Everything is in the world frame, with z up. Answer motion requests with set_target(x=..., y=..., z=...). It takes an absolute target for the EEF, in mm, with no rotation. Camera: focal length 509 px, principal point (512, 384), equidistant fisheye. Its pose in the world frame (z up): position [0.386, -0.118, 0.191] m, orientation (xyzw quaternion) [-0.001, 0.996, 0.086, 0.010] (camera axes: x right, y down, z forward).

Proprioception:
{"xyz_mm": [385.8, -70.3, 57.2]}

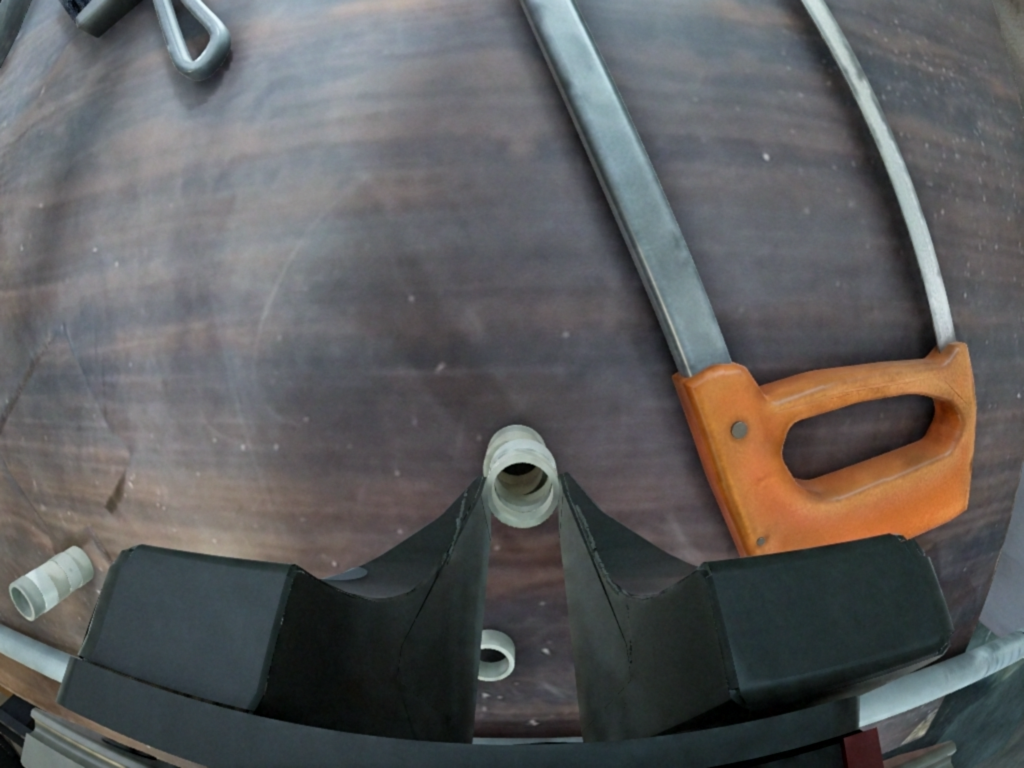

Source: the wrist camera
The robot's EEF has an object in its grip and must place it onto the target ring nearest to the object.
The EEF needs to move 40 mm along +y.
set_target(x=385.8, y=-30.3, z=57.2)
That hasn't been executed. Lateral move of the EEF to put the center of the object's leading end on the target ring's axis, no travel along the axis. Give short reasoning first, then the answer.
Now at [385.8, -70.3, 57.2]
Move by [0.1, -0.5, 0.0]
x: 385.8 + 0.1 = 385.9
y: -70.3 - 0.5 = -70.8
z: 57.2 + 0.0 = 57.2
Answer: set_target(x=385.9, y=-70.8, z=57.2)
